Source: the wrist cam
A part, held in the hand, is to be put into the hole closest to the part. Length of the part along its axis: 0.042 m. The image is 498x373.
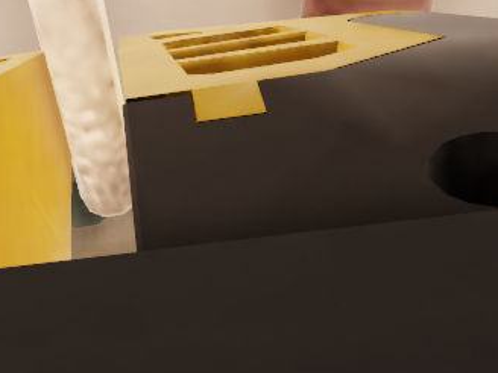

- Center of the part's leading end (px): (112, 198)
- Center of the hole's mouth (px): (84, 202)
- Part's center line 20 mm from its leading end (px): (87, 90)
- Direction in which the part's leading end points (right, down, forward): [0.20, 0.73, 0.65]
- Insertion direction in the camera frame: [0.21, 0.80, 0.56]
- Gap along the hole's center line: 2.5 mm
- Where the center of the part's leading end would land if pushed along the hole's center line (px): (115, 211)
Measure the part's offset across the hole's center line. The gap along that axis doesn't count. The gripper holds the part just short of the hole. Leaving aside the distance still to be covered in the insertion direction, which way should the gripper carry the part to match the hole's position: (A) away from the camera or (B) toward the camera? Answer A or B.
A
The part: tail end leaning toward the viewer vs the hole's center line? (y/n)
Yes
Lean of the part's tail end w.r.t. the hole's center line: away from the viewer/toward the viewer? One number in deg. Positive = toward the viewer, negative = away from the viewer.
7
